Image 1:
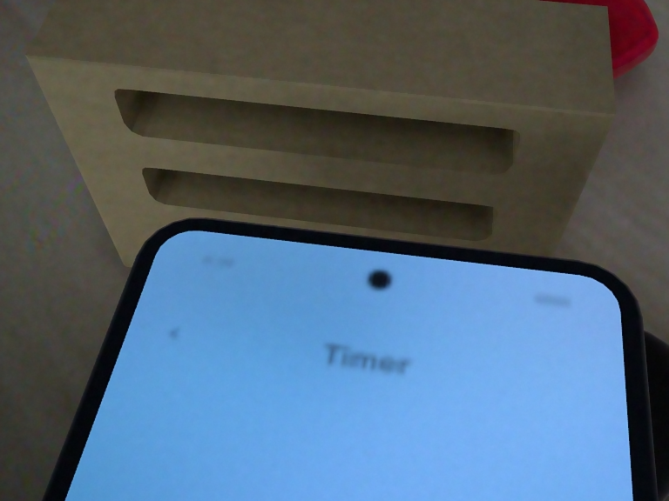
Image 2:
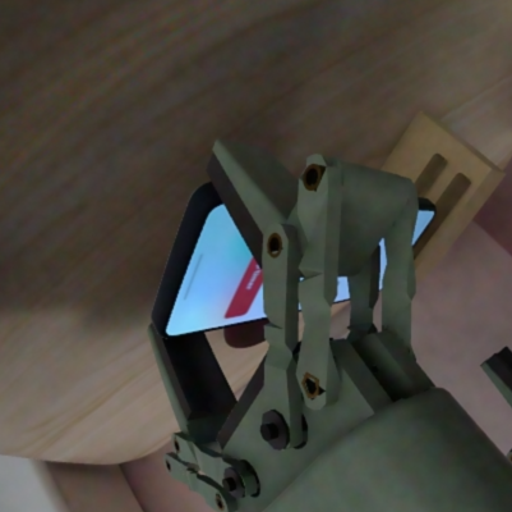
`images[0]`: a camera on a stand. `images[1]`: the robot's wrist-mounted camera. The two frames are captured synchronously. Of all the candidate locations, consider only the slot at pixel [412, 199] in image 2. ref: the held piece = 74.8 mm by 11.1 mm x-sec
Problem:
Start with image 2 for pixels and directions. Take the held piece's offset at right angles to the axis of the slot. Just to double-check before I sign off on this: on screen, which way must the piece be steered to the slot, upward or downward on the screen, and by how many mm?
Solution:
Upward, 33.1 mm
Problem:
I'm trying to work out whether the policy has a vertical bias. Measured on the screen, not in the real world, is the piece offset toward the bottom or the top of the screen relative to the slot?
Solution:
Bottom
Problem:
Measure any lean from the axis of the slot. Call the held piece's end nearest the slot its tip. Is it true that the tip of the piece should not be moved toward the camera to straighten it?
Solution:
No
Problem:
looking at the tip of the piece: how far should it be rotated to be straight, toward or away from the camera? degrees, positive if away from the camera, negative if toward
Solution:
-2°
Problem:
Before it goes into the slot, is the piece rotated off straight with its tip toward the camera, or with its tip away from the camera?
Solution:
It's rotated with its tip away from the camera.
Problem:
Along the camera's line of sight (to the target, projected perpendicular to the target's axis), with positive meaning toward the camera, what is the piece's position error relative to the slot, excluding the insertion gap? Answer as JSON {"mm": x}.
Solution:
{"mm": 13.1}
